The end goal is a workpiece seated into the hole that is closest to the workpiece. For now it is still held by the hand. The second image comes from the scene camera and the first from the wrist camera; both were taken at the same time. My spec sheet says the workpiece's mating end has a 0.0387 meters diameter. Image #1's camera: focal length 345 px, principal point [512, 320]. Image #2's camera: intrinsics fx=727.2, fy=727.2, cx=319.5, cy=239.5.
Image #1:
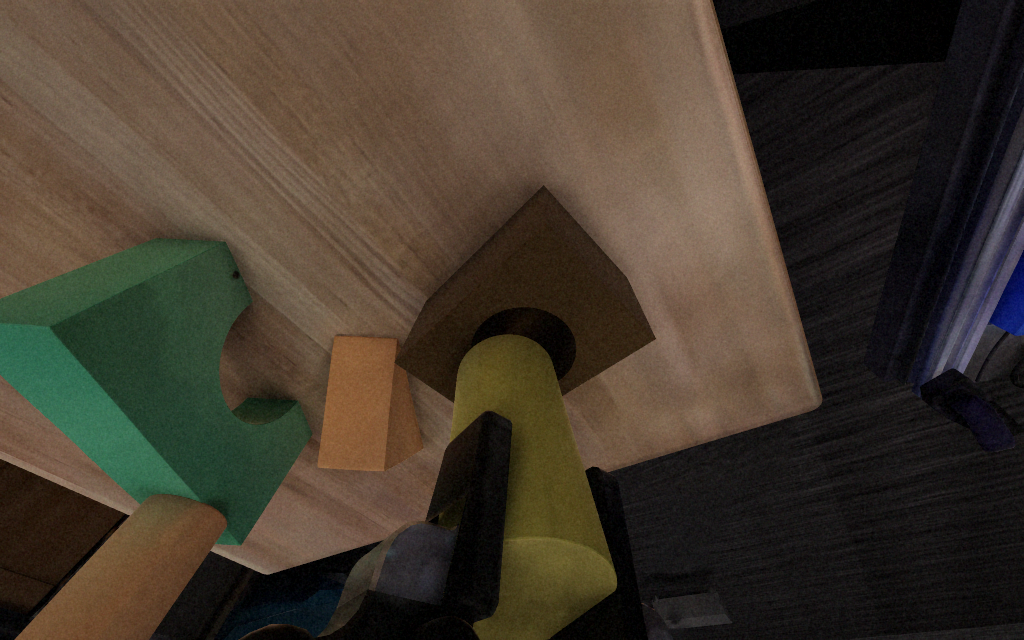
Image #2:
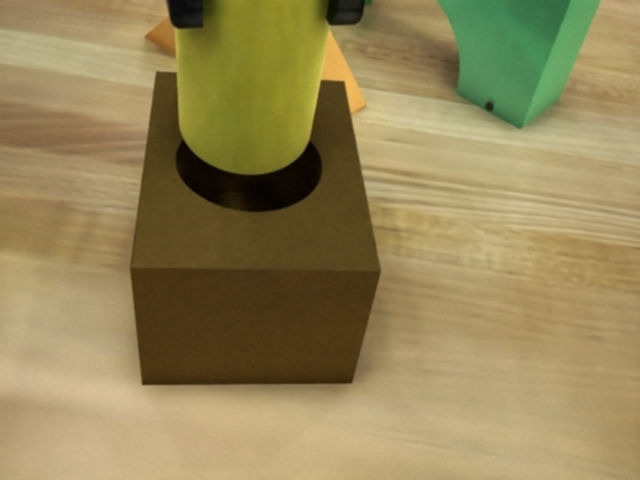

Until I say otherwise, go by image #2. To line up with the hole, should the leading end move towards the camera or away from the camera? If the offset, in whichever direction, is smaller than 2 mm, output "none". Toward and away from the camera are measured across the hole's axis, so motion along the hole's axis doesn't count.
Towards
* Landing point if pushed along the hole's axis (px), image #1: [506, 367]
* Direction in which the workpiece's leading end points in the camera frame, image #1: [-0.06, -0.43, 0.90]
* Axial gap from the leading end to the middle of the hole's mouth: 5.3 mm
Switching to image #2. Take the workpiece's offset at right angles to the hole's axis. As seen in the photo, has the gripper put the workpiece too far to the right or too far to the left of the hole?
It has put it too far to the left.
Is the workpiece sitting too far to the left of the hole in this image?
Yes
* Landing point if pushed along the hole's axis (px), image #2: [245, 137]
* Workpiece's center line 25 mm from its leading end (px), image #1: [509, 420]
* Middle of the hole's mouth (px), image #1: [523, 352]
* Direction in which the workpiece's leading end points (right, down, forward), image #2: [-0.14, 0.55, 0.82]
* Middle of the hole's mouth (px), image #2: [250, 160]
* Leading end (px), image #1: [505, 376]
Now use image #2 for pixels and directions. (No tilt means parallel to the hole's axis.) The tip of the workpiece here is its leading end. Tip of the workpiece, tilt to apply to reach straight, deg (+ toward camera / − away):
10.8°
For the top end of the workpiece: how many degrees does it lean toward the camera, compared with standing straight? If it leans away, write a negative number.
+10.8°
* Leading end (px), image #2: [246, 122]
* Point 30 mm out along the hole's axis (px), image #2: [255, 68]
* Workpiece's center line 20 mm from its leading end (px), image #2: [250, 71]
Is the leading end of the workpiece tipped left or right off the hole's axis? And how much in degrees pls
1.5° left
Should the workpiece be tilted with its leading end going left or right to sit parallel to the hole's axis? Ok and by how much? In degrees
1.5° right
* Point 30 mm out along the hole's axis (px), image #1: [520, 411]
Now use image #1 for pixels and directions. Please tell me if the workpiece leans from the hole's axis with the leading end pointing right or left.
Left
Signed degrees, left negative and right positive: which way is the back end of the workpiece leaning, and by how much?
+6.5°
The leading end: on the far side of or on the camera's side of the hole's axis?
Far side
